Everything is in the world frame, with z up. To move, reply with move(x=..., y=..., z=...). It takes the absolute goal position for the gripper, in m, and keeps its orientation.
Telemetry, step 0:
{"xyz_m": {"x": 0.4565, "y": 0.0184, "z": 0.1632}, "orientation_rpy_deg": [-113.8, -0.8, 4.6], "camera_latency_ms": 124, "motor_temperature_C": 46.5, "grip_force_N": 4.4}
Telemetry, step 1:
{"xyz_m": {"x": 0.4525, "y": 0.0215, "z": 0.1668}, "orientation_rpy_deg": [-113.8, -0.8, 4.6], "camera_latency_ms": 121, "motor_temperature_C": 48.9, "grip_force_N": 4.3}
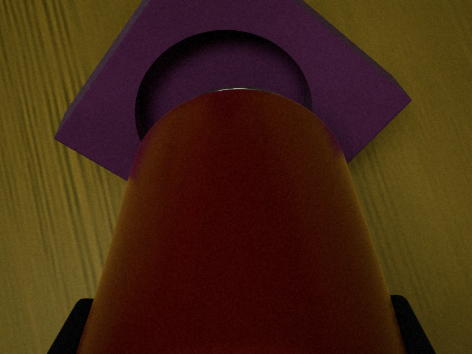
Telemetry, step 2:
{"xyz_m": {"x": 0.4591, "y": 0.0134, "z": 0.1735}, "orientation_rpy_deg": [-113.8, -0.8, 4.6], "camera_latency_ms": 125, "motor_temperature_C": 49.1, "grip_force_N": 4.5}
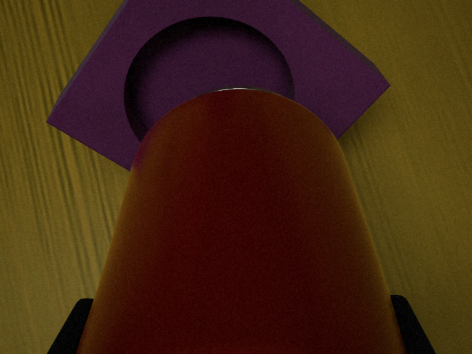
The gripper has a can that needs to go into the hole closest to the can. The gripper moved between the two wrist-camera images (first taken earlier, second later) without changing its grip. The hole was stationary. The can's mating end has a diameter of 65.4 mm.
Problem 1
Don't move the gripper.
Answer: move(x=0.4591, y=0.0134, z=0.1735)
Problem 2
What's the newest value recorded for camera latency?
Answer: 125 ms
